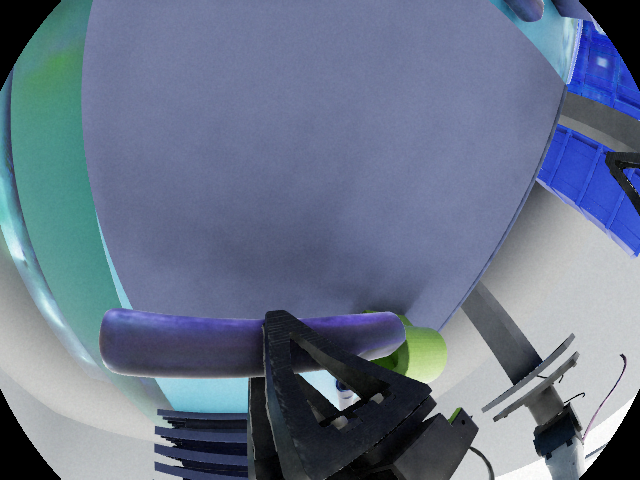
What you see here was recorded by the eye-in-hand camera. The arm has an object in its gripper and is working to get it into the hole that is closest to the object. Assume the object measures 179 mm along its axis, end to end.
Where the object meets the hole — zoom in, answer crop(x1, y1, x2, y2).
crop(230, 220, 470, 460)
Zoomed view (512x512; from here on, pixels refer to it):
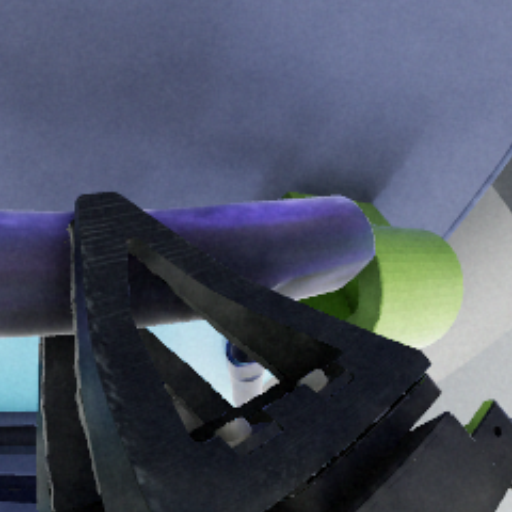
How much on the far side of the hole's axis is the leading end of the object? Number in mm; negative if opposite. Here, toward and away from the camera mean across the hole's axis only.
-11
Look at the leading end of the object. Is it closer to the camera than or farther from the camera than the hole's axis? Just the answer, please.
Closer
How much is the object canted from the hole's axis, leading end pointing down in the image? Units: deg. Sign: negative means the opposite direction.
-10
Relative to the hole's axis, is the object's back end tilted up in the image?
No
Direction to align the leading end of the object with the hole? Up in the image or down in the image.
Down
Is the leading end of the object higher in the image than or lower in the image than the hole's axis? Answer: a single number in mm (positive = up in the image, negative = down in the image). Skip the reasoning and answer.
+19
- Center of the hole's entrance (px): (323, 293)
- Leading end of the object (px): (339, 242)
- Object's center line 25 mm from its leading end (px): (287, 251)
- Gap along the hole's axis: 4 mm
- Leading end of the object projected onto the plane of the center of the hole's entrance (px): (347, 243)
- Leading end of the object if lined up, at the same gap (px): (315, 293)
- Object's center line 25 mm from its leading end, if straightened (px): (287, 238)
